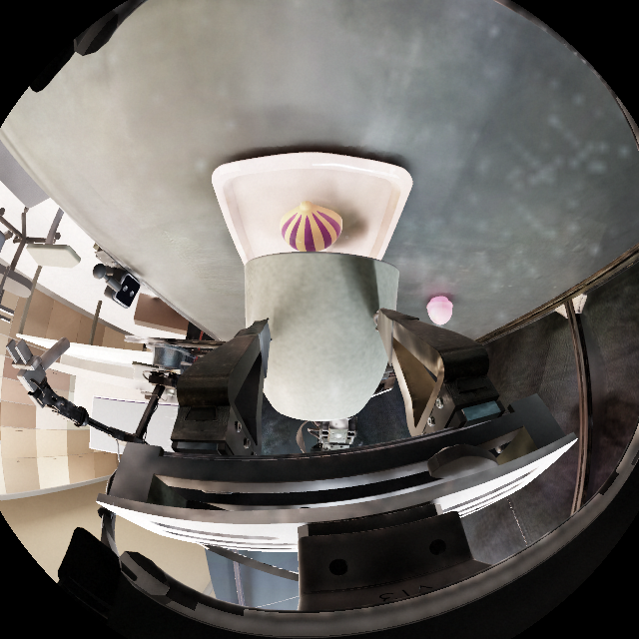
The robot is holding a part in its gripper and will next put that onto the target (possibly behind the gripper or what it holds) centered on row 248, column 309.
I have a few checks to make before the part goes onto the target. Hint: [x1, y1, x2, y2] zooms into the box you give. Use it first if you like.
[240, 160, 460, 380]
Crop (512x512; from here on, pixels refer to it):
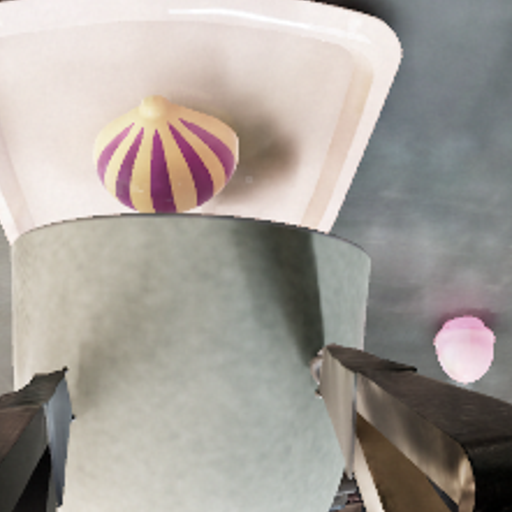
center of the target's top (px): (162, 205)
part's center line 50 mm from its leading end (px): (186, 399)
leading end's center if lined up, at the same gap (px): (159, 255)
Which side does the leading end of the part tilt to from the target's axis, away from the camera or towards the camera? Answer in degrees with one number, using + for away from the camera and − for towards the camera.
-18.7
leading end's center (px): (190, 256)
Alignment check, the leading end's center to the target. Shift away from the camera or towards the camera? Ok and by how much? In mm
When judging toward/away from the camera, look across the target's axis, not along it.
away, 1 mm
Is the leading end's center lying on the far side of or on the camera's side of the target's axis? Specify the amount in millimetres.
camera's side, 1 mm
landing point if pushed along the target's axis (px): (191, 205)
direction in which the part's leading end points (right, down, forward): [0.03, -1.00, 0.00]
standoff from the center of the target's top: 22 mm
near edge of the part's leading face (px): (198, 209)
